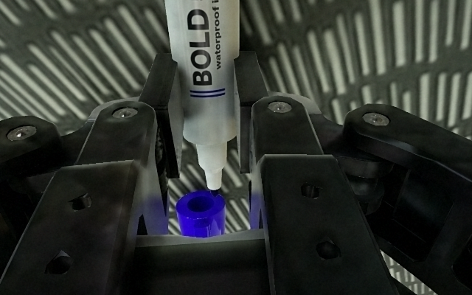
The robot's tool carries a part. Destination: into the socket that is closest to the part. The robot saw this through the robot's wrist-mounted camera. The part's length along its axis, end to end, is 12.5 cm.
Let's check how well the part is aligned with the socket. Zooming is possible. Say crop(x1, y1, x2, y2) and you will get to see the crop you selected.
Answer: crop(170, 140, 270, 240)
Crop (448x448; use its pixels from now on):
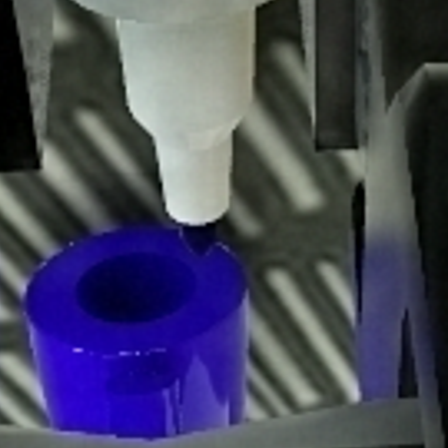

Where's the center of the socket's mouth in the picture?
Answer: [135, 288]

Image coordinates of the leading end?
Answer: [201, 255]

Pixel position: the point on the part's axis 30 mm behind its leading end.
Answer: [185, 37]

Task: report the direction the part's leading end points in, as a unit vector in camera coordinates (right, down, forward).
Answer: [0.00, 0.73, 0.68]

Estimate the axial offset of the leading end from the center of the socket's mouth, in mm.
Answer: 5.0 mm

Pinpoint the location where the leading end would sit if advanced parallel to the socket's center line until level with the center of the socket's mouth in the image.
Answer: [202, 286]

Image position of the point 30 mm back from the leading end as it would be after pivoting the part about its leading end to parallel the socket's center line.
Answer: [188, 36]
